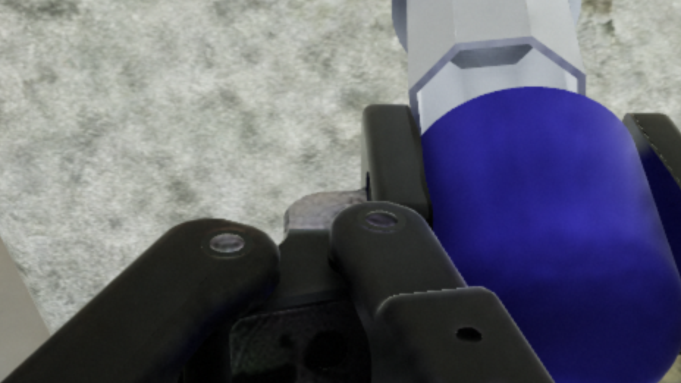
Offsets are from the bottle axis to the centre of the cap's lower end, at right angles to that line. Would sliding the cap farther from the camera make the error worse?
Yes
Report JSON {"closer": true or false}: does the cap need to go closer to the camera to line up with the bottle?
{"closer": true}
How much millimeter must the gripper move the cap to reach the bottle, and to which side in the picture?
2 mm to the left
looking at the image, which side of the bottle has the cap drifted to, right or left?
right
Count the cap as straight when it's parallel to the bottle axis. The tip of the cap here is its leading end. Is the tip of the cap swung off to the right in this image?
No.
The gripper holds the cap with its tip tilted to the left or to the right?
The tip is tilted to the left.
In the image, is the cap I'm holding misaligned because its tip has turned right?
No
